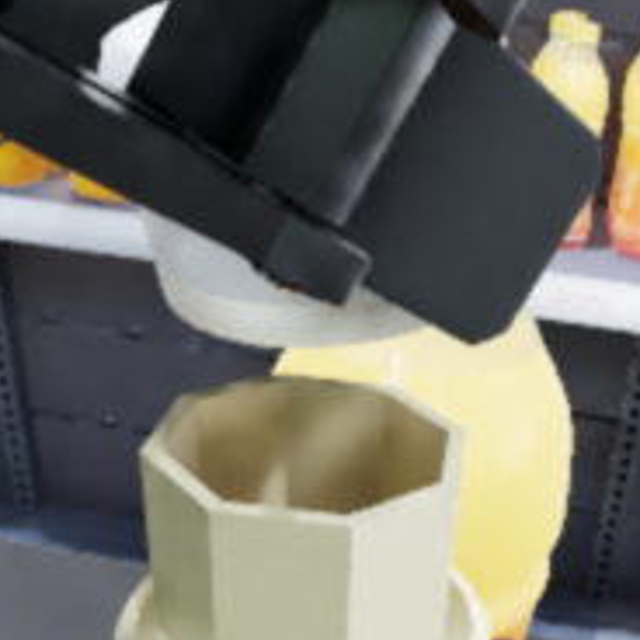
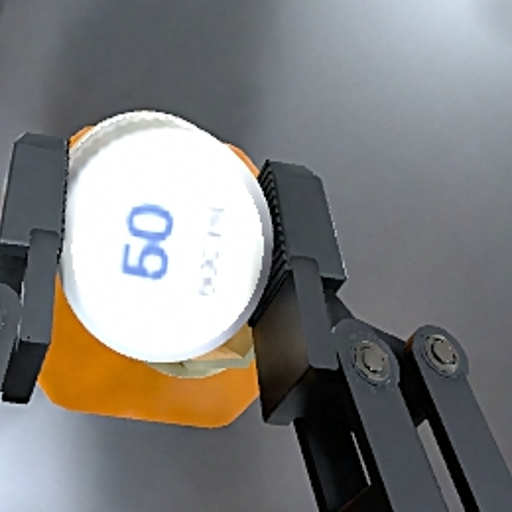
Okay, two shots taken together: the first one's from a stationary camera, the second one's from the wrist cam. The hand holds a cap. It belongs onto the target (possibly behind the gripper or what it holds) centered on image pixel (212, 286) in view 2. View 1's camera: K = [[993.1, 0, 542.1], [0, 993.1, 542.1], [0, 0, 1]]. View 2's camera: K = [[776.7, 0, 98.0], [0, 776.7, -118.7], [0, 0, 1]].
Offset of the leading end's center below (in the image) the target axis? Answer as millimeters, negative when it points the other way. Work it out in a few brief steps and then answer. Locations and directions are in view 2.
Leading end at [144, 211], target at [212, 286]
Gap along the axis ≈ 9.4 mm
Pushed straight on, it lands at [135, 211]
Its miss has a component of 75.2 px toward the top of the picture
Scale that way ≈ 6.26 px/mm
Offset = 75.2 / 6.26 = 12.0 mm
Answer: -12.0

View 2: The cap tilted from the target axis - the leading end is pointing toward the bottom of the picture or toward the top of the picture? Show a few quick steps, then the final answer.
Leading end at [144, 211]
20 mm back along its center line: [167, 244]
If it were straight, that would be at [168, 210]
The difference has a component of 34.0 px toward the bottom of the picture
At about 7.64 px/mm, that's 34.0 / 7.64 = 4.5 mm
Its back end leans asin(4.5 / 20) = 13° that way, so its leading end points toward the top of the picture
Answer: up
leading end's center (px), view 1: [344, 260]
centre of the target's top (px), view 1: [313, 440]
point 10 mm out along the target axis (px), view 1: [314, 325]
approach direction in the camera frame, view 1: [-0.14, 0.83, 0.54]
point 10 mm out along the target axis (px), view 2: [228, 291]
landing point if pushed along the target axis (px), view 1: [341, 355]

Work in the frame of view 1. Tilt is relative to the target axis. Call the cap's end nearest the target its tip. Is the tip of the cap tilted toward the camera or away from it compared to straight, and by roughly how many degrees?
Away from the camera, 7°

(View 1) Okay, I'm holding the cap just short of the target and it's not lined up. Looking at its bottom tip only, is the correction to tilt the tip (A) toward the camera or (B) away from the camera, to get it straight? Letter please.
A
